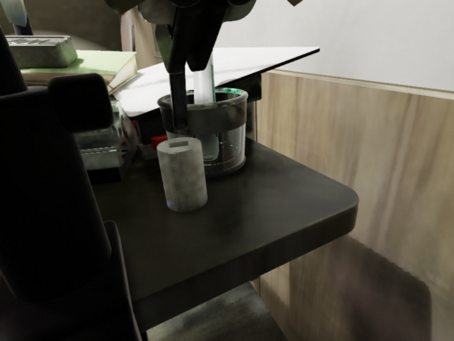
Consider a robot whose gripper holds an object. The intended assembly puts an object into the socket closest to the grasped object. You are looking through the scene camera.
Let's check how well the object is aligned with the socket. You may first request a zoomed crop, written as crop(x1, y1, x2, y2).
crop(130, 60, 230, 160)
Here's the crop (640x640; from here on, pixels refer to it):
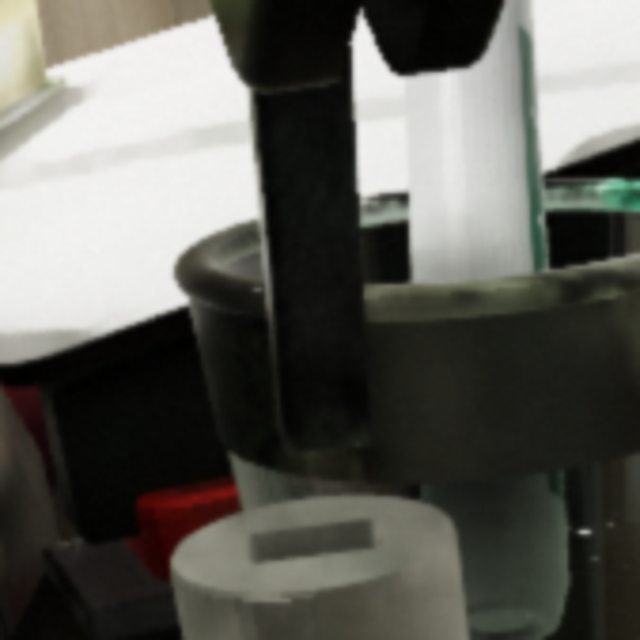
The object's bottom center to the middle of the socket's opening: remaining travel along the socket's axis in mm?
8.3 mm
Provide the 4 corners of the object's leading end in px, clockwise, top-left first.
[277, 434], [363, 424], [373, 446], [286, 457]
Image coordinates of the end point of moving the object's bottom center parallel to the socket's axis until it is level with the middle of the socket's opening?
[338, 531]
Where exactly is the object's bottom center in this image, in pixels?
[325, 440]
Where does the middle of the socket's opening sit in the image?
[313, 540]
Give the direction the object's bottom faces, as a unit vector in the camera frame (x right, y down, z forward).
[-0.04, 0.80, 0.60]
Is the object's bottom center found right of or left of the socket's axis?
right
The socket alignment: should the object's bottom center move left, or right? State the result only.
left
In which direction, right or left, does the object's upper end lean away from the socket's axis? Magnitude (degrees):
right, 3.7 deg
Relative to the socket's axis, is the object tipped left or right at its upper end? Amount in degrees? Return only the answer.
right, 3.7 deg
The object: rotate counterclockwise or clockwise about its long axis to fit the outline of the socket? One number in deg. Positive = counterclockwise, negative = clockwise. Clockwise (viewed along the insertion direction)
-7.6
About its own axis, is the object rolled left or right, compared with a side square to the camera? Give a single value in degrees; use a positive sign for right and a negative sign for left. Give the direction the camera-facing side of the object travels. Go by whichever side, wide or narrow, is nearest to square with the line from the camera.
9.3
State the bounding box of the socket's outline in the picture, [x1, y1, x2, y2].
[248, 518, 381, 564]
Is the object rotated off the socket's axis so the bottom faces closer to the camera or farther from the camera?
farther
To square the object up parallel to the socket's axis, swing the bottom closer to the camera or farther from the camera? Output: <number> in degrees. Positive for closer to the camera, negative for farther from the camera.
12.6
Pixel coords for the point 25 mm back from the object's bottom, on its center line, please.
[305, 152]
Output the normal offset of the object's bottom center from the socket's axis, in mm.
2.7 mm
